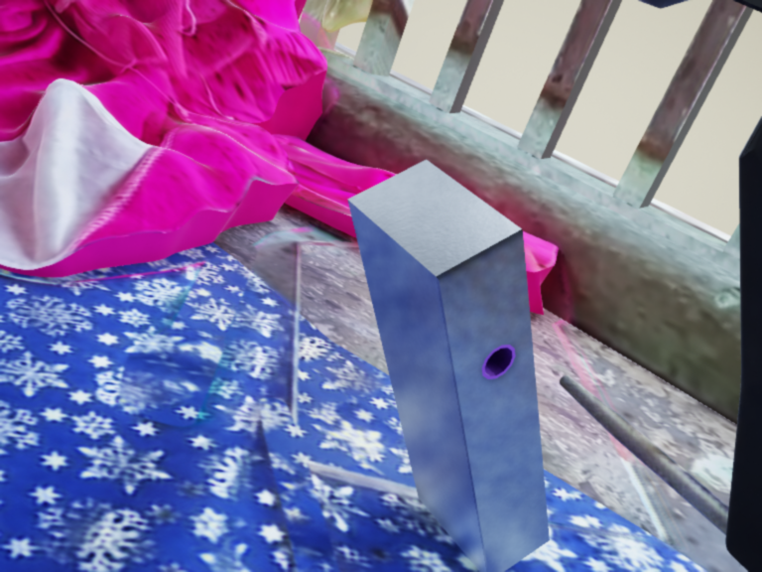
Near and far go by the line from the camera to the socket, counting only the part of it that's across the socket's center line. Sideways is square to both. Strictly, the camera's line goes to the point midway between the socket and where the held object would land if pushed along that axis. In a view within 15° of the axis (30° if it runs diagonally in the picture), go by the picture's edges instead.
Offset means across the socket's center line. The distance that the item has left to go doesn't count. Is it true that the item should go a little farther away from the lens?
No
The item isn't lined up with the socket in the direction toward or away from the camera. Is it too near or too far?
Too far
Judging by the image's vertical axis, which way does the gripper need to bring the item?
Down
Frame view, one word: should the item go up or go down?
down
